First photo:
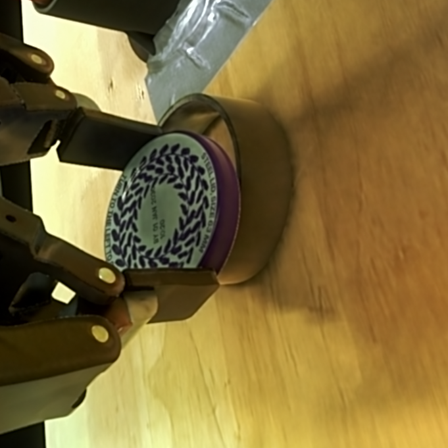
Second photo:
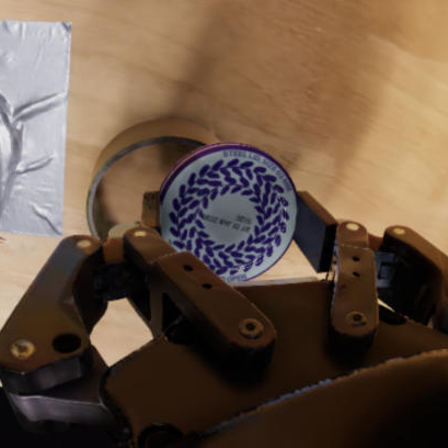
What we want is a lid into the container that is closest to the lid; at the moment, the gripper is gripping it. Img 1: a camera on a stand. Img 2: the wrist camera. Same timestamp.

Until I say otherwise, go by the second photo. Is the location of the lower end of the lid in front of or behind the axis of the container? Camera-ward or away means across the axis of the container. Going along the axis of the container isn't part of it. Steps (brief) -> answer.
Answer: The second photo: leading end at (226, 213), container at (167, 214)
The first photo: leading end at (175, 220), container at (184, 189)
Let g be the gap along the axis, d the offset away from the second photo's camera, and s the offset to the right in the second photo
s ≈ 28.2 mm
In the second photo it looks 2.5 mm out along the axis: 0.52 g + 0.85 d - 0.12 s = 2.5
In the first photo it looks 2.1 mm out along the axis: 0.85 g + 0.27 d - 0.44 s = 2.1
Solving: g = 18.5 mm, d = -4.4 mm
Answer: in front

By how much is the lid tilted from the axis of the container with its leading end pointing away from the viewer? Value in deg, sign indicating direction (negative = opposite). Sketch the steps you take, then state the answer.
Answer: Leading end at (226, 213)
10 mm back along its center line: (231, 220)
If it were straight, that would be at (231, 225)
The difference has a component of 4.1 px toward the viewer
At about 1.9 px/mm, that's 4.1 / 1.9 = 2.2 mm
Its tail end leans asin(2.2 / 10) = 13° that way, so its leading end points away from the viewer
Answer: 13

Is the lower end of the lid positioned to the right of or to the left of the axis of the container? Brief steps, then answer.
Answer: Leading end at (226, 213), container at (167, 214)
Gap along the axis ≈ 18.3 mm
Pushed straight in, it lands at (219, 194)
Its miss has a component of 55.9 px to the right
Scale that way ≈ 1.98 px/mm
Offset = 55.9 / 1.98 = 28.2 mm
Answer: right
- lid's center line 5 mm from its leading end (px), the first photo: (165, 217)
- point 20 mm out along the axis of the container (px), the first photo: (141, 186)
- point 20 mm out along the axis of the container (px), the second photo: (169, 237)
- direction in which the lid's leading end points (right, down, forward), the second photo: [-0.02, -0.24, 0.97]
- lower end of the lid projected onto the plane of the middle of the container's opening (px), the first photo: (216, 221)
